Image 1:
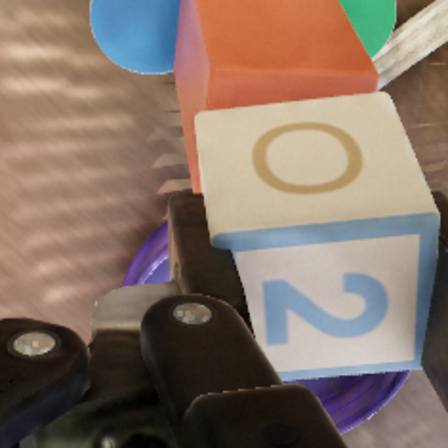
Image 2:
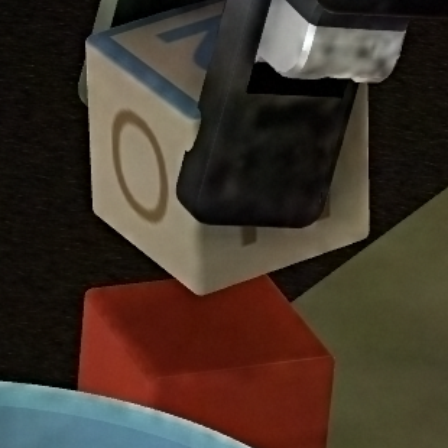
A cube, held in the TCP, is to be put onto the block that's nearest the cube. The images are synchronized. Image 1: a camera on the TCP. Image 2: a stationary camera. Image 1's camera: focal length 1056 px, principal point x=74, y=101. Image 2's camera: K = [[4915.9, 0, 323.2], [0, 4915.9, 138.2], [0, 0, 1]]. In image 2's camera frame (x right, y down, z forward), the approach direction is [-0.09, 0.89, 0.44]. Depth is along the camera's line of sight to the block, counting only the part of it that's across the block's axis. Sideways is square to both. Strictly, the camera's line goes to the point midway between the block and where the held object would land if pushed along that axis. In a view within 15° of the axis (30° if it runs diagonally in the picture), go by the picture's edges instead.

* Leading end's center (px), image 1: x=293, y=174
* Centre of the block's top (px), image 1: x=284, y=143
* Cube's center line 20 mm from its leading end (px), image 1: x=314, y=257
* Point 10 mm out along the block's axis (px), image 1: x=294, y=172
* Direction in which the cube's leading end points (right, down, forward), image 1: [0.02, -0.56, 0.83]
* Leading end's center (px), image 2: x=230, y=227
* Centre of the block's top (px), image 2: x=209, y=321
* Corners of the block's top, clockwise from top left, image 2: x=82, y=285, x=264, y=265, x=339, y=357, x=151, y=380
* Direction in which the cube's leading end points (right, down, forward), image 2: [0.01, 0.87, 0.49]
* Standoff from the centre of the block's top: 14.9 mm
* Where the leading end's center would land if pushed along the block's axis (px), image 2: x=222, y=315
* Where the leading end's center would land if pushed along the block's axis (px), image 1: x=279, y=130
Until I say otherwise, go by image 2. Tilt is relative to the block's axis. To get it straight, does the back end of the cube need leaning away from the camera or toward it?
Away from the camera
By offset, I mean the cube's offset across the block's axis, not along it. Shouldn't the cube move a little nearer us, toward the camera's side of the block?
Yes
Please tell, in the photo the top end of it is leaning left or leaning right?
left
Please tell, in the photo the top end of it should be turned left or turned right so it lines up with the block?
right
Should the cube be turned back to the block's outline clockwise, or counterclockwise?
clockwise
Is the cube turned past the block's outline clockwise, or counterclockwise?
counterclockwise
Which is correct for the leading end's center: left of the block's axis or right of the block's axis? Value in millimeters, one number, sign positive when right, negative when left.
1.8
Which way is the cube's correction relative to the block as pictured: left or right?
Left
